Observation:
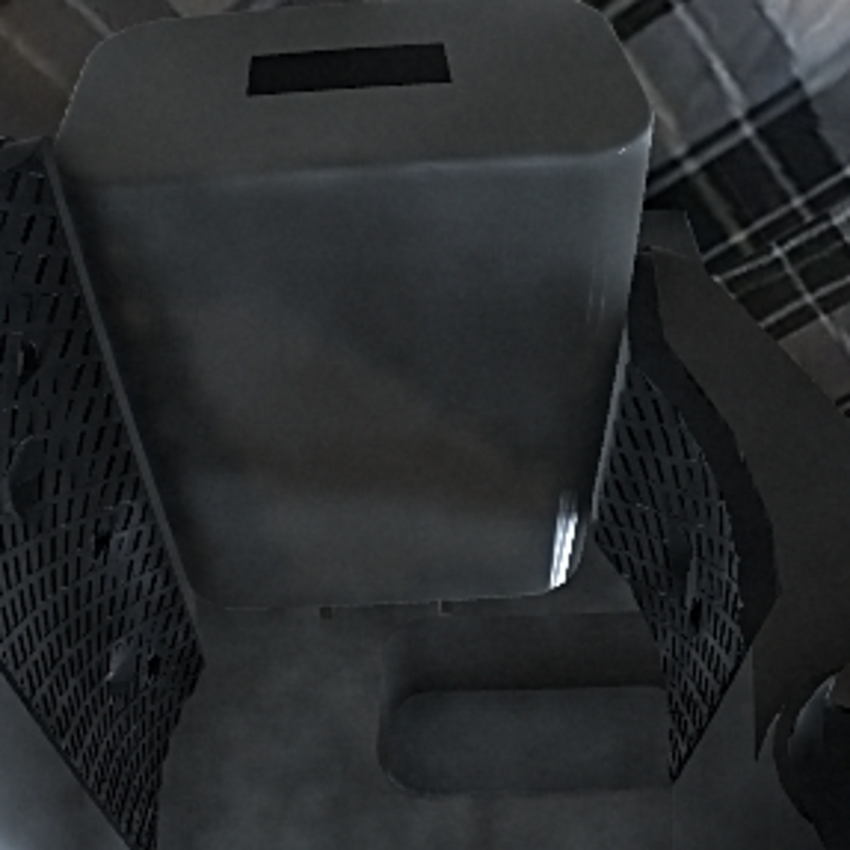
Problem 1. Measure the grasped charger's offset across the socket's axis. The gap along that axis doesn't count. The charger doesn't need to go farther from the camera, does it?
No, it doesn't.
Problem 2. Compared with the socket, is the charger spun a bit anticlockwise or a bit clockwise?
anticlockwise
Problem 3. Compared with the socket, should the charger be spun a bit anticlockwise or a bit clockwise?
clockwise
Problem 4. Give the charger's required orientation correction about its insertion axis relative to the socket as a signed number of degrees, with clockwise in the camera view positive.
4°
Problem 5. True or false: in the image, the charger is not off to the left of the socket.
False
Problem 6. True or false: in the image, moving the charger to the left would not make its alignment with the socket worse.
False
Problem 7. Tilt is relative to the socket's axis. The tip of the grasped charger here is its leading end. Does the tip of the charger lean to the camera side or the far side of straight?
It leans to the far side, by 2°.
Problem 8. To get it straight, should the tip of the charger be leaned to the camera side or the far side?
Lean it 2° to the camera side.
